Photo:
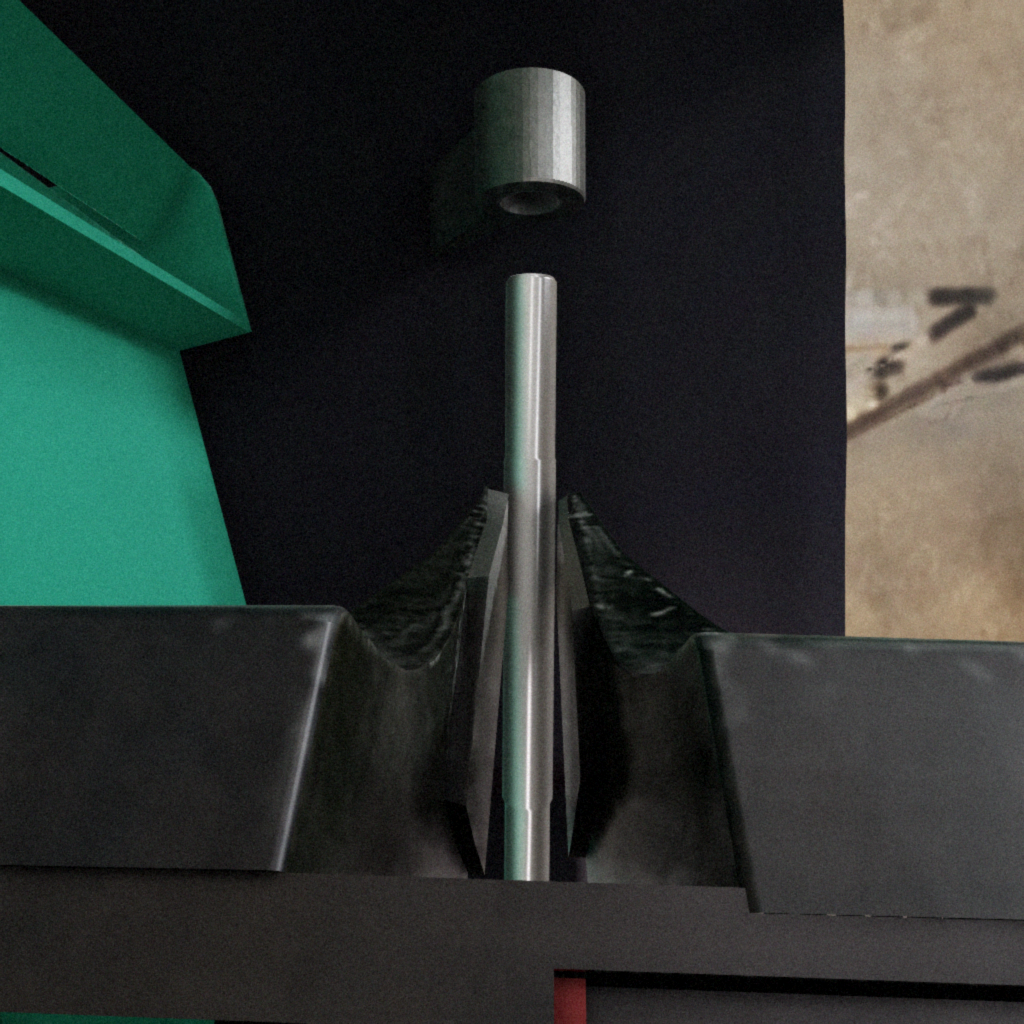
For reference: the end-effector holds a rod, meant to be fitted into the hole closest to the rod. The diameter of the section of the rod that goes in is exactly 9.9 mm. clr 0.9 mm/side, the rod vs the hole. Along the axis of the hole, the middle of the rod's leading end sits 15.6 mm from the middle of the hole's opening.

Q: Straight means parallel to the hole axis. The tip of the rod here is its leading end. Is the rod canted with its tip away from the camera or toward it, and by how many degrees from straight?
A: Tip toward the camera, 3.8°

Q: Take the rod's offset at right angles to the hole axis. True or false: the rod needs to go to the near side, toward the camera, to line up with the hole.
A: False

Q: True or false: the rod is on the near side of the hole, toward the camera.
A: True

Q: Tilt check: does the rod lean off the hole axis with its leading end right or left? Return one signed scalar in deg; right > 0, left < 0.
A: 0.7

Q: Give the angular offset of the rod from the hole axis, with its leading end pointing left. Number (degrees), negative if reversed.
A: -0.7
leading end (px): x=531, y=277
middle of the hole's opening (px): x=530, y=203
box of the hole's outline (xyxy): [500, 191, 559, 214]
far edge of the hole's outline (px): x=530, y=214
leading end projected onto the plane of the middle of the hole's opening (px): x=531, y=196
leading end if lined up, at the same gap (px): x=530, y=283
